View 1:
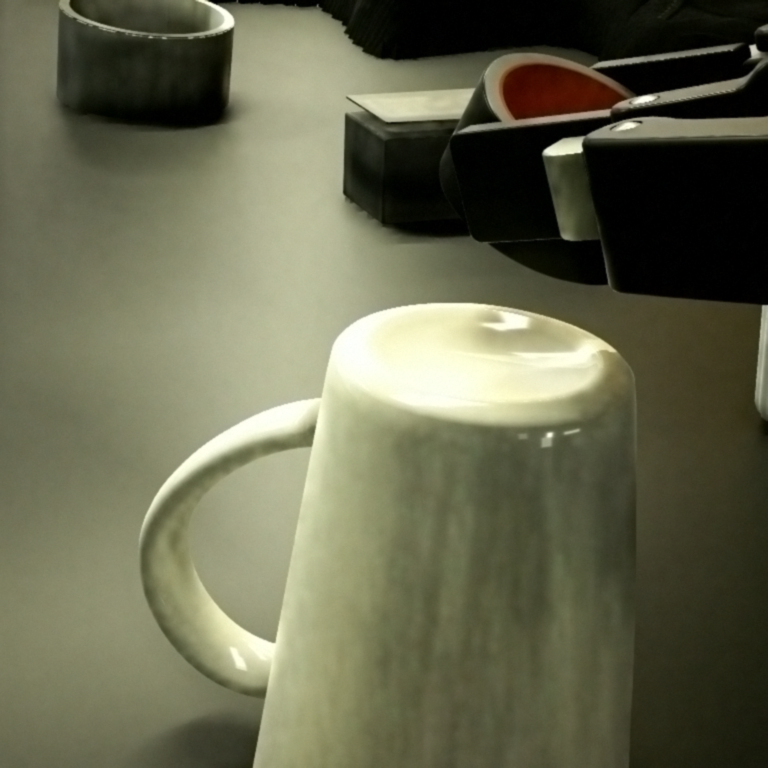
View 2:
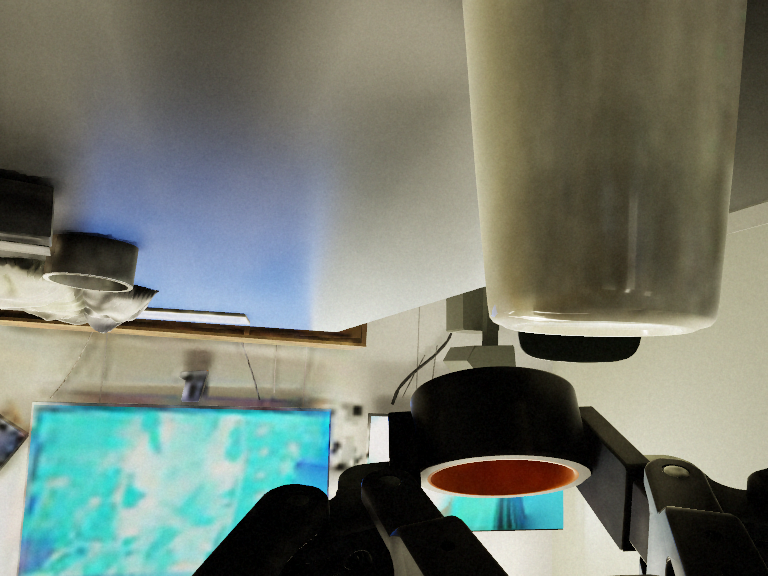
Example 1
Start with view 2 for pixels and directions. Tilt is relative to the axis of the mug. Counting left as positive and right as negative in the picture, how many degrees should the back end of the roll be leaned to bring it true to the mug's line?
8°
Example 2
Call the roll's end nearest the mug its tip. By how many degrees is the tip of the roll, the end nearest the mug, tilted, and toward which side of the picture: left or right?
8° to the left
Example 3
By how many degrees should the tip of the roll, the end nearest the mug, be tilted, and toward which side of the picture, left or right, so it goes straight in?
8° to the right
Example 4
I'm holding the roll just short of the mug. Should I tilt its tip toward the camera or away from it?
Toward the camera.
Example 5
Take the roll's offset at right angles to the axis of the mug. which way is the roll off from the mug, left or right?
left
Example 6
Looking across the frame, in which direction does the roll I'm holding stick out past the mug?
To the left.
